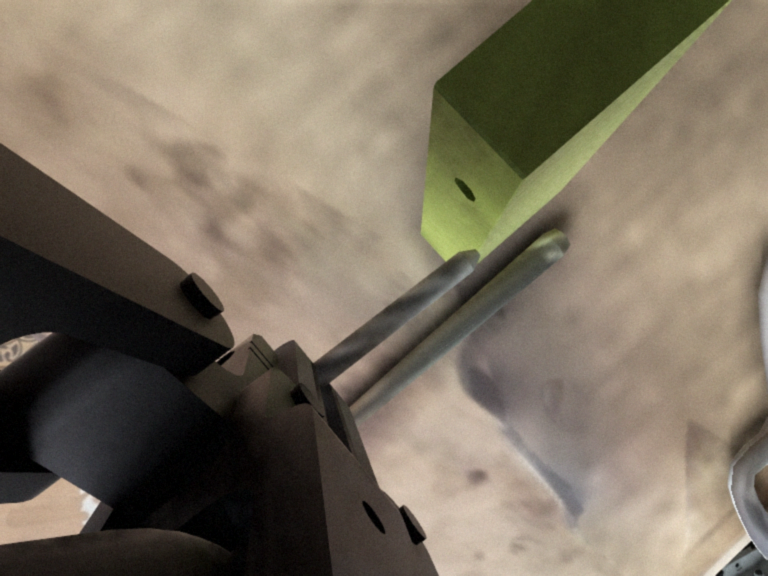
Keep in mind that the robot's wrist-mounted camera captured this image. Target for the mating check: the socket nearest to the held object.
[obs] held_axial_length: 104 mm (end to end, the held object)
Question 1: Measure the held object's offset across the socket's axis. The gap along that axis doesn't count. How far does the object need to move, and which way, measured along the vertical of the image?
11 mm toward the top
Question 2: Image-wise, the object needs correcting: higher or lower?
Higher
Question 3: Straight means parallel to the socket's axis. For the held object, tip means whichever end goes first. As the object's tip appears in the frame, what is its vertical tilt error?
Tip tilted down
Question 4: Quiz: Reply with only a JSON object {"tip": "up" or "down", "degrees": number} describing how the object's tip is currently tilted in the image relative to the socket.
{"tip": "down", "degrees": 4}
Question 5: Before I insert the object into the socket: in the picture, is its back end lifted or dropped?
Lifted
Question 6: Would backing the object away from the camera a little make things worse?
Yes
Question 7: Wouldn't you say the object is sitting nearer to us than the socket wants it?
No
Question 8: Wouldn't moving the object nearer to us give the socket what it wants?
Yes
